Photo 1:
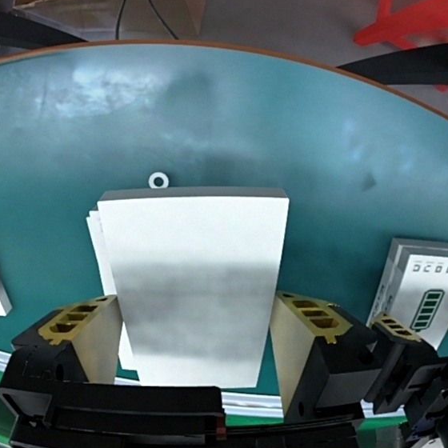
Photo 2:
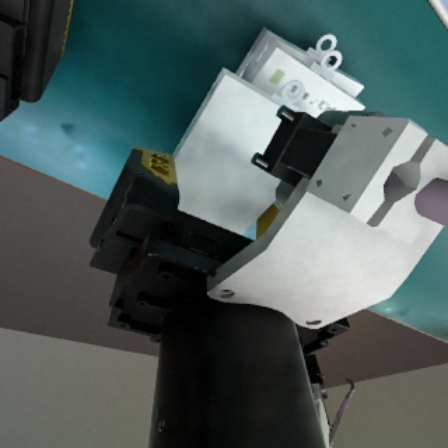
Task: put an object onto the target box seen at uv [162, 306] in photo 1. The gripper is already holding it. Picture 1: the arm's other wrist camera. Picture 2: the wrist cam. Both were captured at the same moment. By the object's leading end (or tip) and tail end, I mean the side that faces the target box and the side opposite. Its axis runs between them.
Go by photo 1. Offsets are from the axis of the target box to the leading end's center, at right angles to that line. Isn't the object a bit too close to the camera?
Yes
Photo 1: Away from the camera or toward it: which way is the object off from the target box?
toward
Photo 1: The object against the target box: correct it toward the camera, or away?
away
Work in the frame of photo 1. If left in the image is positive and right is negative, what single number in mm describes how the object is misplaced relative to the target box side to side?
-19.4 mm
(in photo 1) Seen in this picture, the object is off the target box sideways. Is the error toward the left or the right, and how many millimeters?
Toward the right, 19.4 mm
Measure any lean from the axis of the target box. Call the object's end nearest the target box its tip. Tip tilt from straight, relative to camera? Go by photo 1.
4° toward the camera.
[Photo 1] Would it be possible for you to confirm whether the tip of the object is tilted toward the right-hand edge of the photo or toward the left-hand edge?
It is tilted toward the left-hand edge.
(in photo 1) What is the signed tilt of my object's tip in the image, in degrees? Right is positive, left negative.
-4°
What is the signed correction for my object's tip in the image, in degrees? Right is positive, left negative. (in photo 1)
4°
